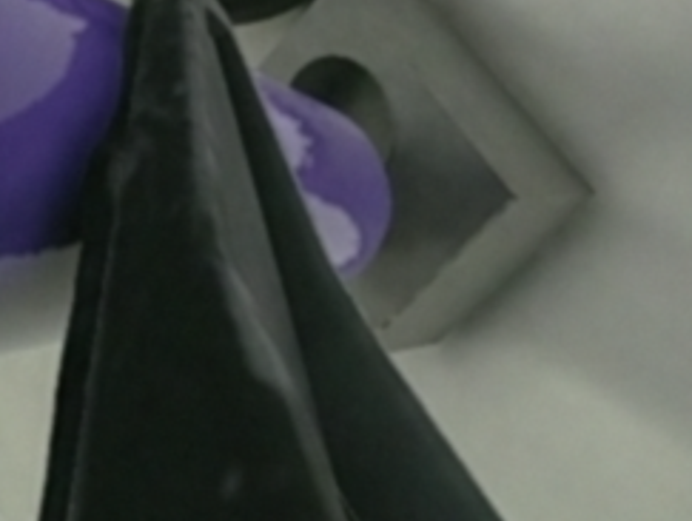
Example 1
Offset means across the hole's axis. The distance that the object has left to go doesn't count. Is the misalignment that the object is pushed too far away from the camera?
No
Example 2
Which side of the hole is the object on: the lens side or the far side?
the lens side
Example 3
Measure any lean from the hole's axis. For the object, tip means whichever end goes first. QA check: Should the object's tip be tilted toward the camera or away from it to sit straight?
The tip should be tilted 23° toward the camera.
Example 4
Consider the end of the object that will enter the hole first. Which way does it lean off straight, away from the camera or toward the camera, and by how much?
Away from the camera, 23°
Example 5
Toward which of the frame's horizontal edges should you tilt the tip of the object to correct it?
Toward the top edge
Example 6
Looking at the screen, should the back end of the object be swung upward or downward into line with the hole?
downward
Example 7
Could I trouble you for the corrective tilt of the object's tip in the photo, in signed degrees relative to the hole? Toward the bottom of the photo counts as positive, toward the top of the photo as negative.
-3°
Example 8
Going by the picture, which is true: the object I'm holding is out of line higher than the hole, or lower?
lower
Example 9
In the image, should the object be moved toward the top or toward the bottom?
Top
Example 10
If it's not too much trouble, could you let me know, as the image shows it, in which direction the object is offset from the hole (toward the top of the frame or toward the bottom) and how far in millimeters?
Toward the bottom of the frame, 14 mm
